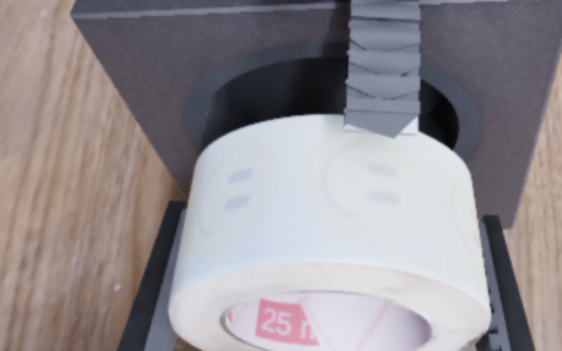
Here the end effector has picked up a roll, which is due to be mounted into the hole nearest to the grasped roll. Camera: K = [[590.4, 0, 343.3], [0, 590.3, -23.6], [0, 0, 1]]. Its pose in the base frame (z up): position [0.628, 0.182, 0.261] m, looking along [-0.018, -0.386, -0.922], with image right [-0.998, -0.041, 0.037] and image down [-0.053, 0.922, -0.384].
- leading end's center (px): (330, 188)
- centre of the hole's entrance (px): (330, 135)
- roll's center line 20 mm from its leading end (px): (327, 277)
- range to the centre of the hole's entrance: 16.2 cm
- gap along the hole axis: 16.3 mm
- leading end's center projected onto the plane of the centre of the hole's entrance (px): (333, 129)
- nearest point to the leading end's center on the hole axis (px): (327, 194)
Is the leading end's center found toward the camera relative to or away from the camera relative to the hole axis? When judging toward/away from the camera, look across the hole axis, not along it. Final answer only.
toward
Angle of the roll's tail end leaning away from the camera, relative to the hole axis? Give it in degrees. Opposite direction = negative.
0
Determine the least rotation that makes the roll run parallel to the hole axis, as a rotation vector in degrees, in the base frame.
[0, 0, 0]
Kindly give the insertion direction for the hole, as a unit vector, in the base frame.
[0.00, -0.92, -0.38]
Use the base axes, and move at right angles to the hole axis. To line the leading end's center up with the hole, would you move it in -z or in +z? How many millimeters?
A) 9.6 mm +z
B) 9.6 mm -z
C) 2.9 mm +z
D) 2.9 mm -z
D
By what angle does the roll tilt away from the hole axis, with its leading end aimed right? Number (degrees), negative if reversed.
0
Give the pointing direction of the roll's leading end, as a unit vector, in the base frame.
[0.00, -0.92, -0.39]
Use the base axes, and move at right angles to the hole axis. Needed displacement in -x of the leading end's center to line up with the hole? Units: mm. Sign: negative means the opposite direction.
-0.7
